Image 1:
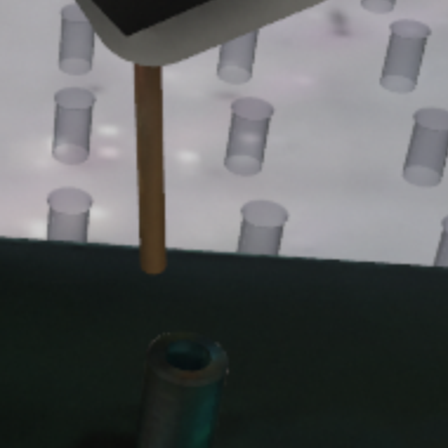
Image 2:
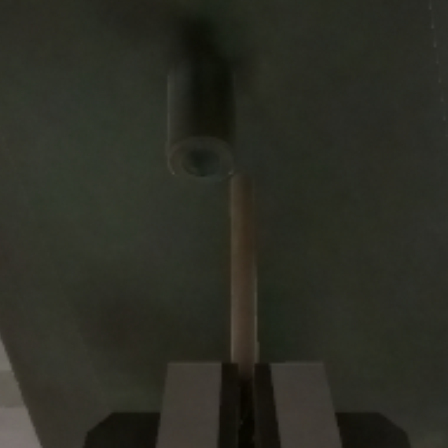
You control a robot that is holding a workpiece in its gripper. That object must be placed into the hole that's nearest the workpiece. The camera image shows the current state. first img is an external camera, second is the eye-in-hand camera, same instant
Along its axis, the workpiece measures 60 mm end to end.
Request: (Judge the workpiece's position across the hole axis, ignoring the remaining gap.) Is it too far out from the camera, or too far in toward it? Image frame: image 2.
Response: Too far in toward the camera, 4.4 mm.
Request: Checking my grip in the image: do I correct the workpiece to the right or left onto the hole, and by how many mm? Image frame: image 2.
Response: Left, 4.4 mm
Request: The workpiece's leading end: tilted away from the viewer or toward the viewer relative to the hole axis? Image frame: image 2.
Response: Away
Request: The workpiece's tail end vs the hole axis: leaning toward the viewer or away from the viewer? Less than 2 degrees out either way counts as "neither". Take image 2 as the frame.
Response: Toward
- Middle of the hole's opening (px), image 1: (187, 355)
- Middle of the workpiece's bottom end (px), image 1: (153, 267)
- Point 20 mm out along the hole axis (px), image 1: (212, 191)
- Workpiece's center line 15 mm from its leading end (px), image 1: (149, 140)
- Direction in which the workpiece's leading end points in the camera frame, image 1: [0.15, 0.80, 0.58]
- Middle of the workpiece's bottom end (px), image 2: (241, 180)
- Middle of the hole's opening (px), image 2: (201, 162)
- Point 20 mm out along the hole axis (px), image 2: (201, 301)
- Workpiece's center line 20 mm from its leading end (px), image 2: (243, 311)
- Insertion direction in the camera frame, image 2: [-0.01, -0.75, 0.66]
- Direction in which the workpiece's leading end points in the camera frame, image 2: [0.00, -0.66, 0.75]
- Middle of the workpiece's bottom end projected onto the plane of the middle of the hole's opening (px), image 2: (240, 135)
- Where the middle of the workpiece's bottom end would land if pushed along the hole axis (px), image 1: (146, 319)
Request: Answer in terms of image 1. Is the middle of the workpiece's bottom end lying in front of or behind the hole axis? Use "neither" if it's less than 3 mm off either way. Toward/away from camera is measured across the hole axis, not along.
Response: Behind
